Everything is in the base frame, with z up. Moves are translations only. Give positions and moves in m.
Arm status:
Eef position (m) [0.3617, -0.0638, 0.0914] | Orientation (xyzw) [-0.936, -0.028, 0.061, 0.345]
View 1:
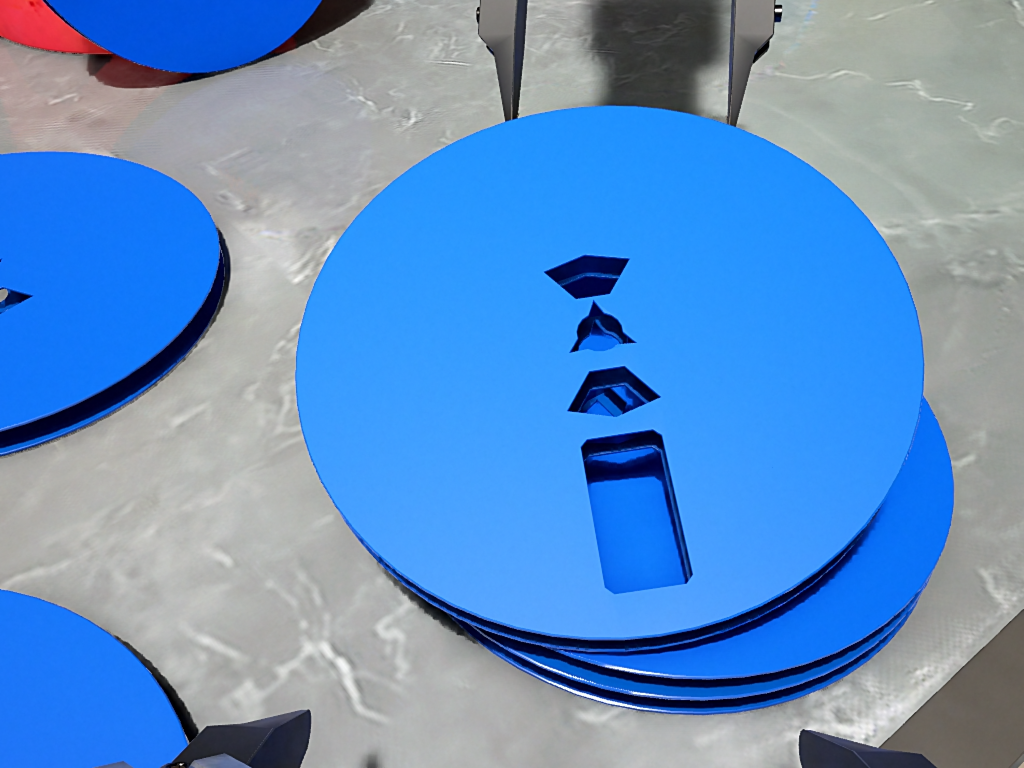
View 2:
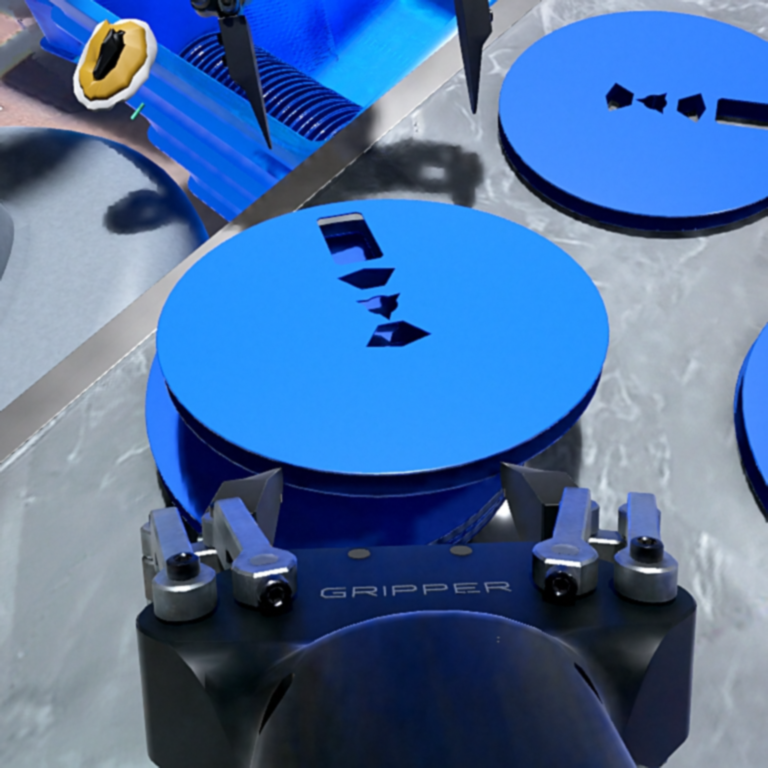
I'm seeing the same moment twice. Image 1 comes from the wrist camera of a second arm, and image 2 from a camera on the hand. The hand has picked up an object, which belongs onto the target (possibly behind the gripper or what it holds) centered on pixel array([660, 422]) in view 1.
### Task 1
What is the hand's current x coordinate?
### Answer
0.3617 m
